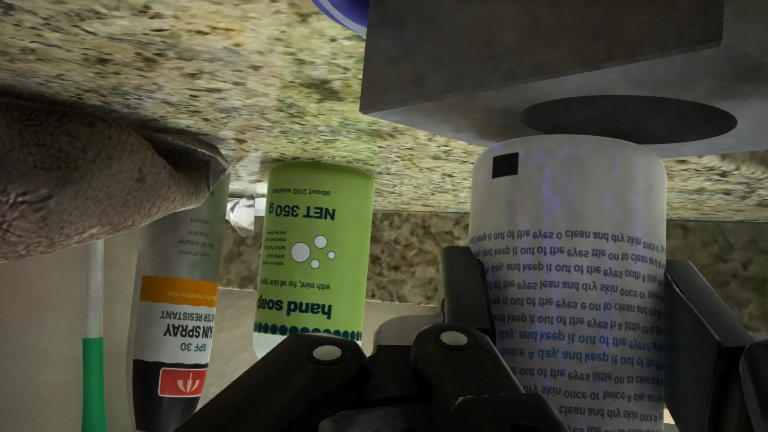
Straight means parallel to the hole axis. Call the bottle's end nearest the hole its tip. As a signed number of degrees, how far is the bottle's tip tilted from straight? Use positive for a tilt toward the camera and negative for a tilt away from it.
-4°
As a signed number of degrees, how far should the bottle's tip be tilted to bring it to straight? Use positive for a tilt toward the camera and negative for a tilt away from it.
+4°
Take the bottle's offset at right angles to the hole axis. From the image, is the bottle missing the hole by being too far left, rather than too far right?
Yes
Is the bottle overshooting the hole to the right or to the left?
left
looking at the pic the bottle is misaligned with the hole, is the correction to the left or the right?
to the right
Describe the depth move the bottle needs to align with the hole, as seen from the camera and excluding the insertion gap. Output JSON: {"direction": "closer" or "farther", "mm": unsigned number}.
{"direction": "closer", "mm": 12.7}
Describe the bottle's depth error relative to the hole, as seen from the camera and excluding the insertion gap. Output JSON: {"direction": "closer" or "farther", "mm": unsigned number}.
{"direction": "farther", "mm": 12.7}
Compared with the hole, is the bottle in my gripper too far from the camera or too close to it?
It's too far from the camera.
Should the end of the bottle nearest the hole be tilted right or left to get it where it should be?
right
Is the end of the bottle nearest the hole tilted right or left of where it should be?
left
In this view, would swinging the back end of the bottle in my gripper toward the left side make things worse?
No
